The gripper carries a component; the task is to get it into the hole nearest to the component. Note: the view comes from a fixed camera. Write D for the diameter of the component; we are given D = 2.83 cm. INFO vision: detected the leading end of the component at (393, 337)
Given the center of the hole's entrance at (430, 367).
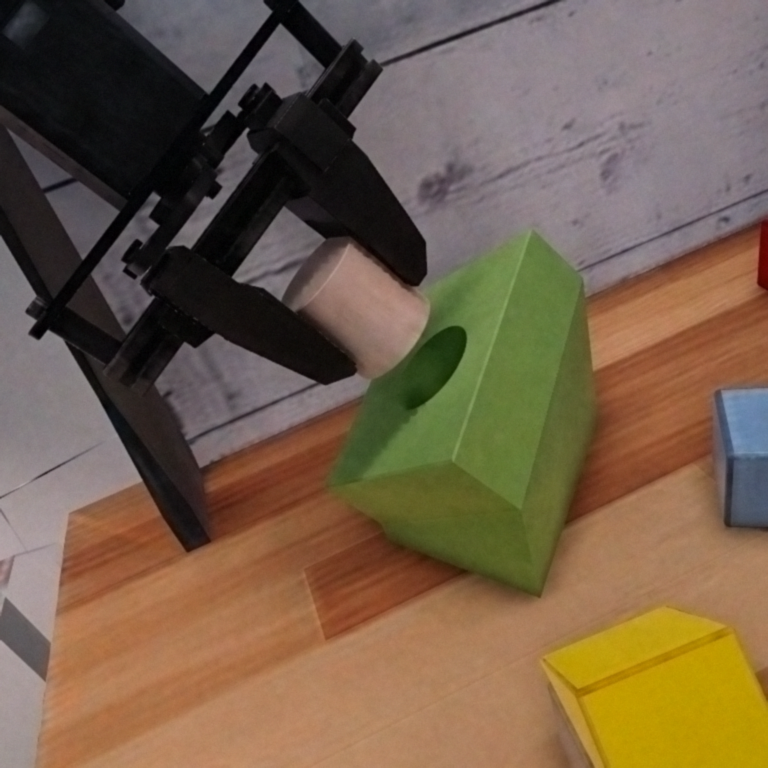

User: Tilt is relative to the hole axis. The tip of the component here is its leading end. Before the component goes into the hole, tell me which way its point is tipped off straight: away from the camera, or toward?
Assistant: Away
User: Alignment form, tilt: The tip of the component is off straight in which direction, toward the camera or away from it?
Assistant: The tip is off straight by 4° away from the camera.
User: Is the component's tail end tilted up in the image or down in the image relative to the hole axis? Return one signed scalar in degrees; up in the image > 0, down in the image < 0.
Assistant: +1
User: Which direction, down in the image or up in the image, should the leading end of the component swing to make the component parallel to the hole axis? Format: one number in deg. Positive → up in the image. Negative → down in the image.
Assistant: +1
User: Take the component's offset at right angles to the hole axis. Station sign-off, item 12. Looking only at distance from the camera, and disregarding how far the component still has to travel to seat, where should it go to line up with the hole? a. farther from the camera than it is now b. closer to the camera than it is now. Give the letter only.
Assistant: a
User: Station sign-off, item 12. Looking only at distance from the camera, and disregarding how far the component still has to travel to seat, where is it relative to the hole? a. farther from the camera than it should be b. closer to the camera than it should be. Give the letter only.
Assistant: b
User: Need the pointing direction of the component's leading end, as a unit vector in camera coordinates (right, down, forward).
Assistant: [0.72, 0.55, 0.44]
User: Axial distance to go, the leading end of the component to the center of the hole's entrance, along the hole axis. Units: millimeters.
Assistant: 15 mm
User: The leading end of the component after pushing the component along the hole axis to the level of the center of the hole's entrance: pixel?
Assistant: (433, 368)
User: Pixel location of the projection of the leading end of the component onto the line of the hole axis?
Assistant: (391, 336)
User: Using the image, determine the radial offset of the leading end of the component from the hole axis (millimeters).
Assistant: 2
